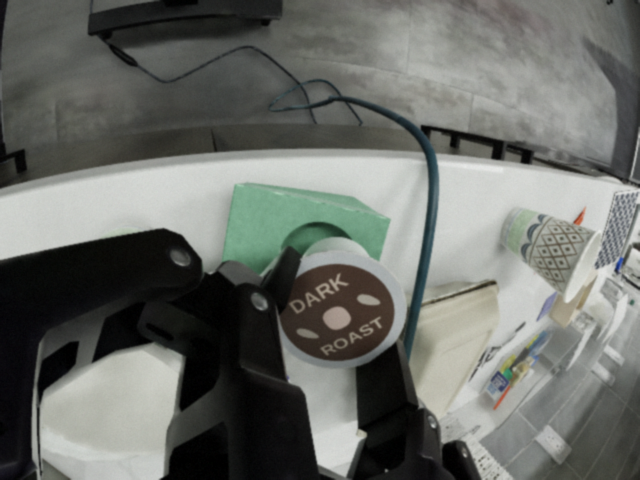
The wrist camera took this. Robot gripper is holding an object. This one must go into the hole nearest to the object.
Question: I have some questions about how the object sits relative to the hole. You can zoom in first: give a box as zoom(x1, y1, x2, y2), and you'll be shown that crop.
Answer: zoom(240, 160, 460, 380)
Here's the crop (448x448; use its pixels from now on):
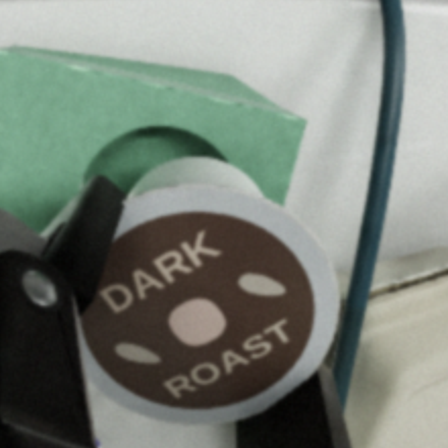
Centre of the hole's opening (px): [159, 206]
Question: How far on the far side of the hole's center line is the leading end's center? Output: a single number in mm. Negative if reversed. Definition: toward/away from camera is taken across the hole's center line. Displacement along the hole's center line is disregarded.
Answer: +4
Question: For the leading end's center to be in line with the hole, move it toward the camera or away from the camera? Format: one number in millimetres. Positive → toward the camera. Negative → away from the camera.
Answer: +4
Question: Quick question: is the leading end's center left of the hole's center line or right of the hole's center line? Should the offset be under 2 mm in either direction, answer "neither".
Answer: Right
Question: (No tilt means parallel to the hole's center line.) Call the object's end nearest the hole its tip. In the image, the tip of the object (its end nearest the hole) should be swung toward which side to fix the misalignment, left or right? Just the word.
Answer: left
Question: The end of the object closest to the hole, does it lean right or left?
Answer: It leans right.
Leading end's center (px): [195, 227]
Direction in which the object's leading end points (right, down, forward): [0.05, -0.28, 0.96]
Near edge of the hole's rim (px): [141, 127]
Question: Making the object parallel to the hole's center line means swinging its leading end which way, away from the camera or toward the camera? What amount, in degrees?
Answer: Away, 3°
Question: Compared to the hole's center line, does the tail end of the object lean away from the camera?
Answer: Yes
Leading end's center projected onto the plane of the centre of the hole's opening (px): [192, 215]
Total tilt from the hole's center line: 7°
